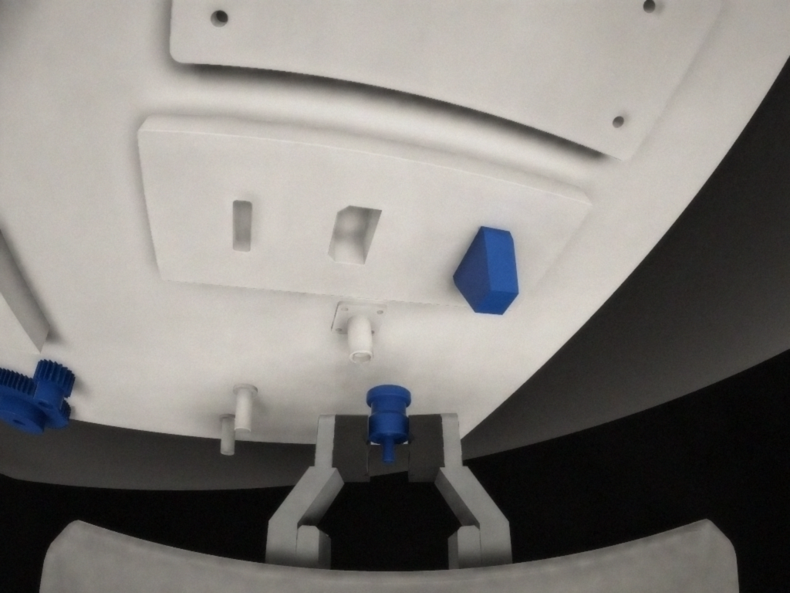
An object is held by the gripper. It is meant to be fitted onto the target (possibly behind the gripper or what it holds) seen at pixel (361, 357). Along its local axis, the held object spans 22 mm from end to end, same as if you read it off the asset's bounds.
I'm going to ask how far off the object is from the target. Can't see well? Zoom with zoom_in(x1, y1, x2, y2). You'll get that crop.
zoom_in(290, 310, 490, 510)
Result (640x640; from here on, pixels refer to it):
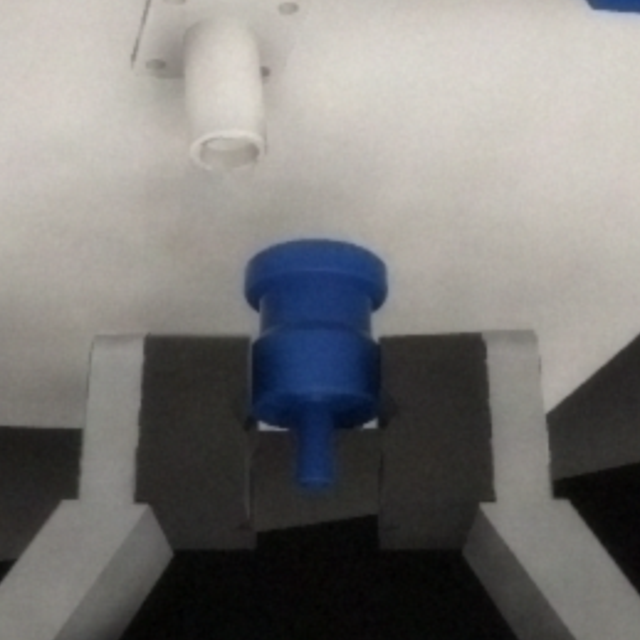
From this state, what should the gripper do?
Tilt the object's rear end 6 deg right, pivoting on its leading end. Move the object 7.6 mm left. Then push it straight on.
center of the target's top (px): (228, 153)
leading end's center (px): (315, 268)
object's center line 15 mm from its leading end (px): (315, 410)
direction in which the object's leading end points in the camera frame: [0.00, -0.78, 0.62]
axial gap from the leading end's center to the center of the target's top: 14.1 mm
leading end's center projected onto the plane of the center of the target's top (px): (301, 147)
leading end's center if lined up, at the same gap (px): (239, 275)
